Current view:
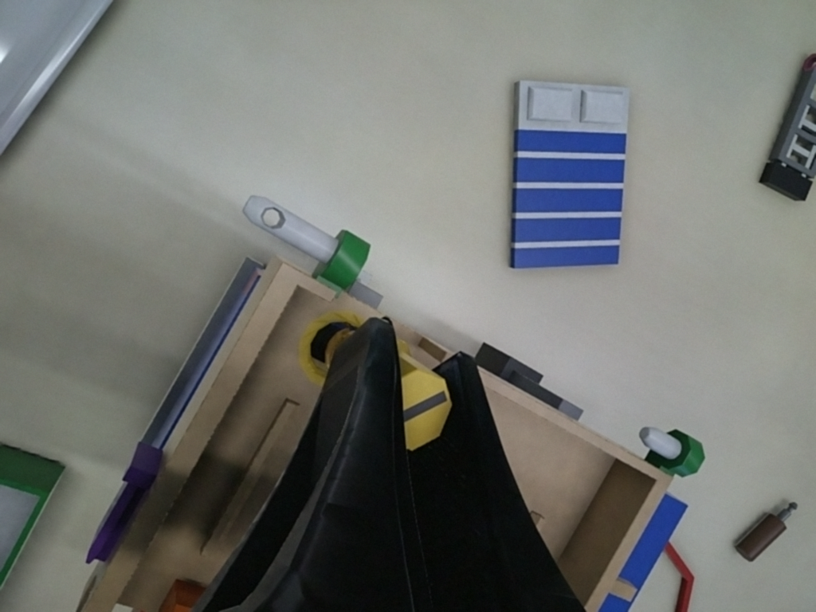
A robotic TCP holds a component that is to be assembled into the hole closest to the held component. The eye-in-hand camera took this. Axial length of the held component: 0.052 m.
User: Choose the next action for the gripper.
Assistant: Swing the component's back end 5 deg left, pivoting on its leading end. Shift the component 1.6 mm left and 1.2 mm down in the image. Then slide it straight in.
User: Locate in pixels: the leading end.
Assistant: (349, 354)
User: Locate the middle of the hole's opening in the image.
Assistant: (339, 350)
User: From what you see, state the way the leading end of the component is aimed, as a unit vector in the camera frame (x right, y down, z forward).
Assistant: [-0.39, -0.18, 0.90]
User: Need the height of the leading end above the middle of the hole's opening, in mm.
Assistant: 9.9 mm
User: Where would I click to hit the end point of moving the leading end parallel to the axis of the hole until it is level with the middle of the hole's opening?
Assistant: (343, 346)
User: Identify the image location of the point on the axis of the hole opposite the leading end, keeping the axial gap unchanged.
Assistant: (345, 358)
